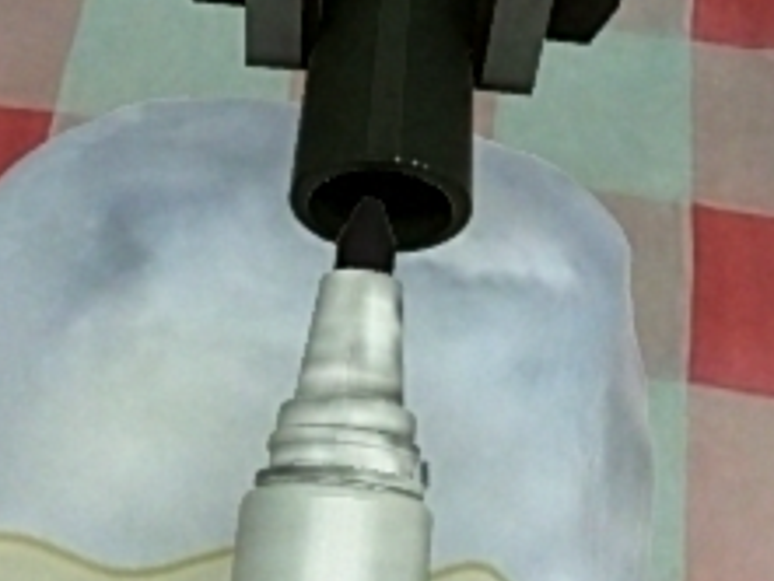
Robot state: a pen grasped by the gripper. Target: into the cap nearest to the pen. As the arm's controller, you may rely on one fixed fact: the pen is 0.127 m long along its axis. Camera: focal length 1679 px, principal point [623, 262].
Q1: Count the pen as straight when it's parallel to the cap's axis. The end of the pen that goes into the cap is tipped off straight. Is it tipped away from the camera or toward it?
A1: toward

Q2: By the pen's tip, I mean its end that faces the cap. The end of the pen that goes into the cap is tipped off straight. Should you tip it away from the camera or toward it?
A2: away

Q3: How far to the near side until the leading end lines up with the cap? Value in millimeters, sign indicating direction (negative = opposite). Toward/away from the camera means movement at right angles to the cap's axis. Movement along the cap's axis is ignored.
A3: -3.5

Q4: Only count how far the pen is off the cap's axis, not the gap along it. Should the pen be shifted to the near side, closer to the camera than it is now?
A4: No

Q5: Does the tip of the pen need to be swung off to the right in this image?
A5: No.

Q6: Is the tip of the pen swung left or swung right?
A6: It's swung right.

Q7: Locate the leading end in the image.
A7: [371, 199]

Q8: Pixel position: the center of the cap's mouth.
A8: [381, 209]

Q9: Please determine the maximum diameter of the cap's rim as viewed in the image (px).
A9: 143

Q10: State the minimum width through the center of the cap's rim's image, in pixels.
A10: 72

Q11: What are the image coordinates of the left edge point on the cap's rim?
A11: [308, 204]

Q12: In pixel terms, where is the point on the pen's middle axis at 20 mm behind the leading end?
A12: [347, 423]

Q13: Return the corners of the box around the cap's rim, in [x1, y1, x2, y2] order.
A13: [309, 171, 452, 245]

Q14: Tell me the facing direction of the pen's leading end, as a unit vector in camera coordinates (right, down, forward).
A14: [0.05, -0.95, 0.32]

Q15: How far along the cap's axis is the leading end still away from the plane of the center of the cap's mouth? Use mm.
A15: 1.1 mm

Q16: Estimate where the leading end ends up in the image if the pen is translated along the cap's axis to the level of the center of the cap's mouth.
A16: [372, 188]

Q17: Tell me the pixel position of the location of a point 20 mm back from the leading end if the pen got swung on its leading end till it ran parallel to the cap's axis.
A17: [355, 408]
